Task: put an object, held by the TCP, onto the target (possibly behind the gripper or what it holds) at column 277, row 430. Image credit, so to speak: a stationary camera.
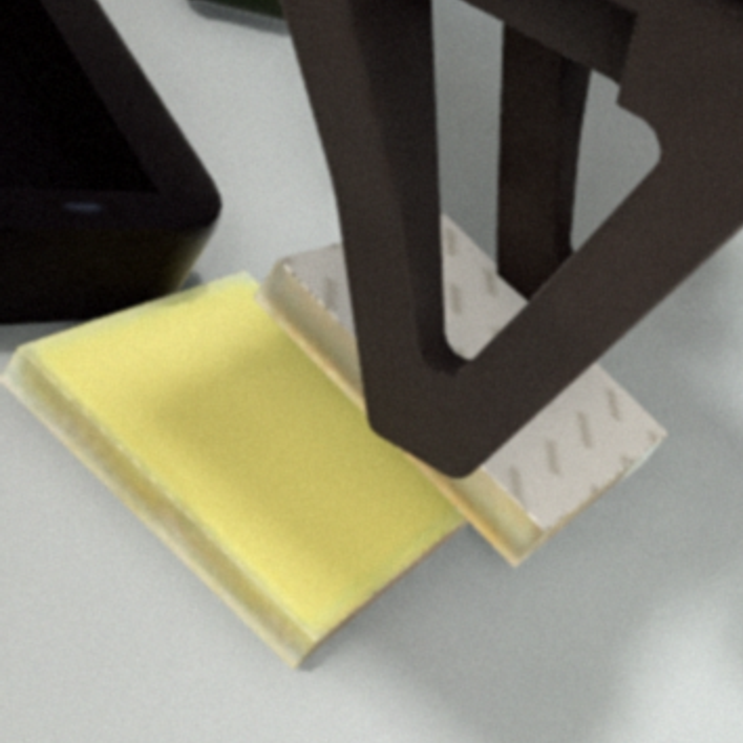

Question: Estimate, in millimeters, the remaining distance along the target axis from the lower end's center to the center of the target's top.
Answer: 11.7 mm

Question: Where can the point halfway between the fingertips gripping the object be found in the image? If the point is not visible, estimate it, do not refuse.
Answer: (484, 393)

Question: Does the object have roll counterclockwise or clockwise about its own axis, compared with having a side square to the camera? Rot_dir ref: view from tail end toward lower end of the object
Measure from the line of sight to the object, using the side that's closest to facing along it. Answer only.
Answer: clockwise

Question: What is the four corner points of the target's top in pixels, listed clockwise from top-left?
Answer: (20, 348), (247, 271), (484, 497), (314, 636)

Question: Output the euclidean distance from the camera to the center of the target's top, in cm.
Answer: 17.2 cm

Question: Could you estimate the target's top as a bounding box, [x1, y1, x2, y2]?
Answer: [20, 271, 484, 636]

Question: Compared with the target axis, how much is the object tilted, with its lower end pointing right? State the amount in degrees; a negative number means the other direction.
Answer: 1

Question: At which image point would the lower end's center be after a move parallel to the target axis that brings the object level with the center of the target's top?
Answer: (419, 442)

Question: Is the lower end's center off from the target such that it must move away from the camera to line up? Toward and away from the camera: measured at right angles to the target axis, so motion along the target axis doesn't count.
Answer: no

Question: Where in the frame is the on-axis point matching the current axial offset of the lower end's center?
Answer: (320, 371)

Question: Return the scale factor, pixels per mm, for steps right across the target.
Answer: 7.8

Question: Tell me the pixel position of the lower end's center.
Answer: (462, 388)

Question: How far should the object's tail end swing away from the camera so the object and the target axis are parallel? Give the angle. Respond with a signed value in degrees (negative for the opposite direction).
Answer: 1

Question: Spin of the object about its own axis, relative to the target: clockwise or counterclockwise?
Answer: clockwise
